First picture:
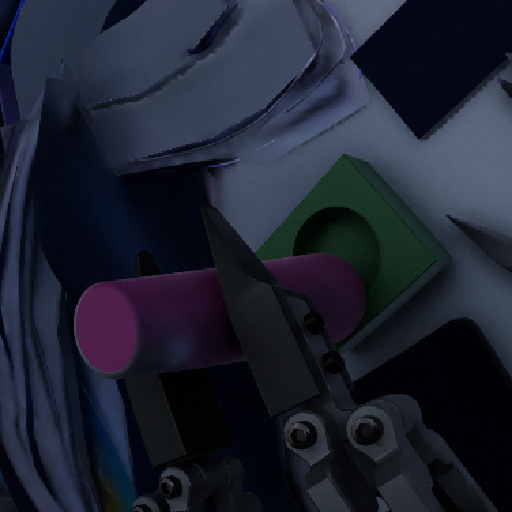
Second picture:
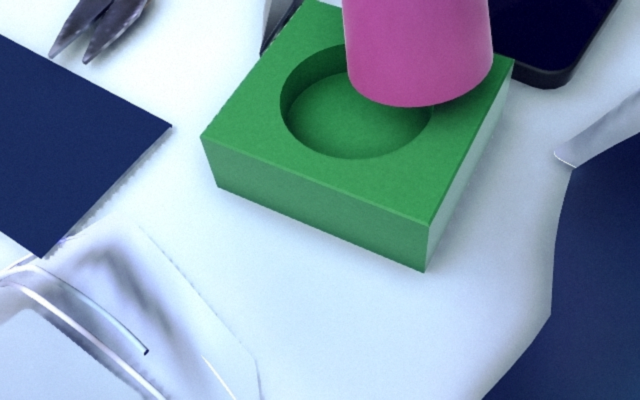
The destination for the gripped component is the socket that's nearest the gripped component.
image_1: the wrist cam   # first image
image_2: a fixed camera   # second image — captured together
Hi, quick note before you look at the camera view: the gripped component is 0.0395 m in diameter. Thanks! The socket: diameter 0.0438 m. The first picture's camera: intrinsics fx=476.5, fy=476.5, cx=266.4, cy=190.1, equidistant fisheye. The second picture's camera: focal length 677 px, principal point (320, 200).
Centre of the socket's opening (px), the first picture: (334, 256)
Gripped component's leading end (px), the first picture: (320, 298)
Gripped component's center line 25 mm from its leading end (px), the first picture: (299, 303)
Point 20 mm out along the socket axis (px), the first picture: (310, 257)
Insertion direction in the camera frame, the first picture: [0.60, 0.10, 0.79]
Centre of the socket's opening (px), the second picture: (356, 97)
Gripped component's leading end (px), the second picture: (419, 61)
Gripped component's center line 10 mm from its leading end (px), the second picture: (415, 29)
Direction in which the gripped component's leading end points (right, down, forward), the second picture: [0.19, 0.68, 0.71]
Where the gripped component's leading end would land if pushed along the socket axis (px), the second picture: (417, 82)
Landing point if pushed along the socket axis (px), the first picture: (330, 297)

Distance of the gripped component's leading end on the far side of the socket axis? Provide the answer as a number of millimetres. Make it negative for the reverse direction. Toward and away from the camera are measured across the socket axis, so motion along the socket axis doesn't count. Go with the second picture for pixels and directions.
5.5

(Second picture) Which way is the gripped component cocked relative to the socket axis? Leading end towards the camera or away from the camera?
Towards

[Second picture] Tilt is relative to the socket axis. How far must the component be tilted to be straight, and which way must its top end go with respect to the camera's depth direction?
10 degrees, top end toward the camera

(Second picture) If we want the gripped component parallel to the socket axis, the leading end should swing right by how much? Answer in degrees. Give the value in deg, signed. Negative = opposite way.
-7

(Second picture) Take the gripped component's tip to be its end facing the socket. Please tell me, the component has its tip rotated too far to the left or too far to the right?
Too far to the right.

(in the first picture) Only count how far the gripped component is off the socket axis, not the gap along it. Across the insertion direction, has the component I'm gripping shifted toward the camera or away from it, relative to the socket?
It has shifted away from the camera.

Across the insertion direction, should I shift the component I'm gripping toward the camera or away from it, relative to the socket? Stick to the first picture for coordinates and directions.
I should shift it toward the camera.
